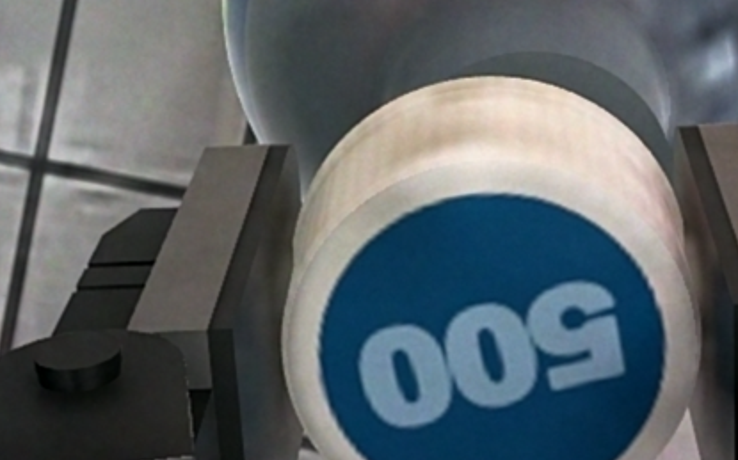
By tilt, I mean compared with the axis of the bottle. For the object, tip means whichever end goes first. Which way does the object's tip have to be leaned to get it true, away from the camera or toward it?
Toward

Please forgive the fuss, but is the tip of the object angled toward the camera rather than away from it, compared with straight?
No

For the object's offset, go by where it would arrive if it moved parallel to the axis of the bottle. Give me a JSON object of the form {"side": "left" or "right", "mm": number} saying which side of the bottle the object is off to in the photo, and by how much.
{"side": "left", "mm": 3.9}

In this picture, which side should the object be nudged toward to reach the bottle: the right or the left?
It should be nudged toward the right.

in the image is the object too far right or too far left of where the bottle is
too far left
